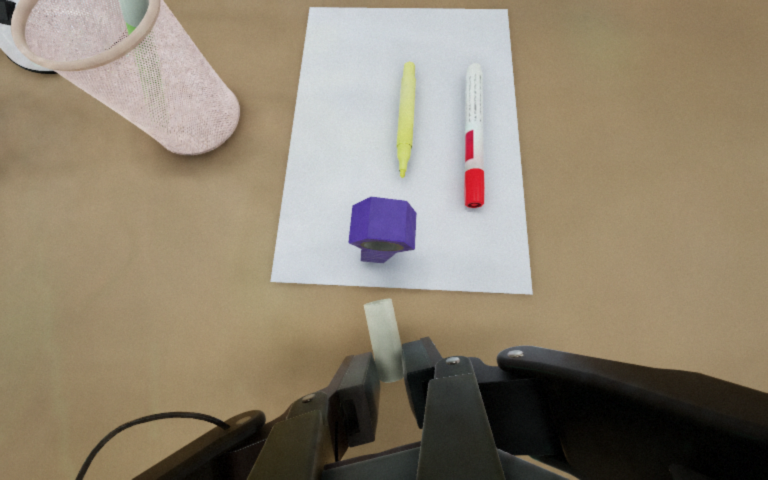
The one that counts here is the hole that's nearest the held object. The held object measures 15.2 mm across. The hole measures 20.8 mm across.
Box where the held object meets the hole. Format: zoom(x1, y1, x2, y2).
zoom(300, 180, 520, 400)
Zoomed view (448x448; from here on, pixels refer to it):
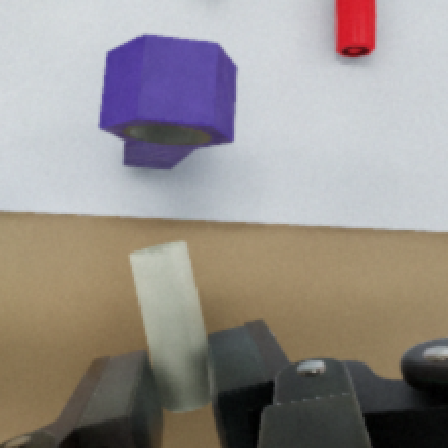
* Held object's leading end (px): (157, 248)
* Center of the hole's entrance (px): (167, 135)
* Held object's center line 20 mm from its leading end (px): (174, 325)
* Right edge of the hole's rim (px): (204, 138)
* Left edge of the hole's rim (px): (130, 132)
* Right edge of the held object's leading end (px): (186, 241)
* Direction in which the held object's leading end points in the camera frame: [-0.21, -0.97, 0.12]
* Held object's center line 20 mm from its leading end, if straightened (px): (151, 328)
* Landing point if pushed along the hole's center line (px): (166, 134)

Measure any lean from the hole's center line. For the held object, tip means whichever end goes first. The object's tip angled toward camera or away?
toward

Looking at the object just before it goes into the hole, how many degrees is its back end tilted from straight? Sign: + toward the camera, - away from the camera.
-6°

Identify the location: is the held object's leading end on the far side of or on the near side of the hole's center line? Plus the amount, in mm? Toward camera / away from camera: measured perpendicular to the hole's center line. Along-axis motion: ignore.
Can't tell exactly from this view: somewhere between 8.0 mm to the near side and 4.0 mm to the far side. I'd look again from closer, or from another side.

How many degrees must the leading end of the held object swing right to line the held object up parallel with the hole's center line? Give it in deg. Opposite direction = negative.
+17
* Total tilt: 18 degrees
